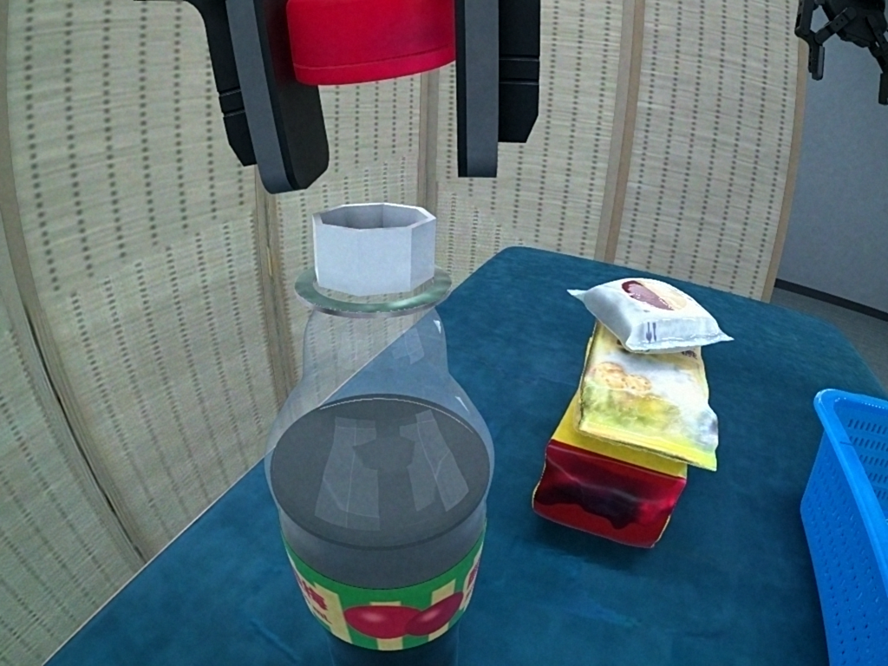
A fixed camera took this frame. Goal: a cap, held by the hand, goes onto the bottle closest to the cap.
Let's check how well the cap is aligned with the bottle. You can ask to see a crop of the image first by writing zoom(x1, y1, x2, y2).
zoom(180, 0, 550, 370)
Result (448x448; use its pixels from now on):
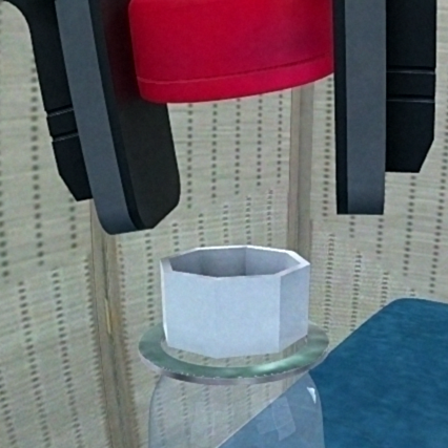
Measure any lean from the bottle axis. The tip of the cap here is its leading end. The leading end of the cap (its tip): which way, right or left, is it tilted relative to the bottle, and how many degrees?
Right, 9.2°
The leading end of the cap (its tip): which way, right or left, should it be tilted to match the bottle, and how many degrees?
Left, 9.2°
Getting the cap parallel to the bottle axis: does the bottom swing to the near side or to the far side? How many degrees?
Near side, 18.6 deg
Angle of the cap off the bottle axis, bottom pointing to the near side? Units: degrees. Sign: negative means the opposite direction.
-18.6
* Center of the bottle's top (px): (233, 260)
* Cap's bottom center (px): (239, 74)
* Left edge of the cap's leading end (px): (141, 91)
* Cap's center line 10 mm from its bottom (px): (231, 13)
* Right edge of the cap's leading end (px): (338, 63)
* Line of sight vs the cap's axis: 77.7 deg
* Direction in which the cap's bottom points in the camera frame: [0.07, 0.68, 0.73]
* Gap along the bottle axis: 30.5 mm
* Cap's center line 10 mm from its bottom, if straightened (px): (242, 14)
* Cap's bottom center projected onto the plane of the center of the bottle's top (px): (235, 260)
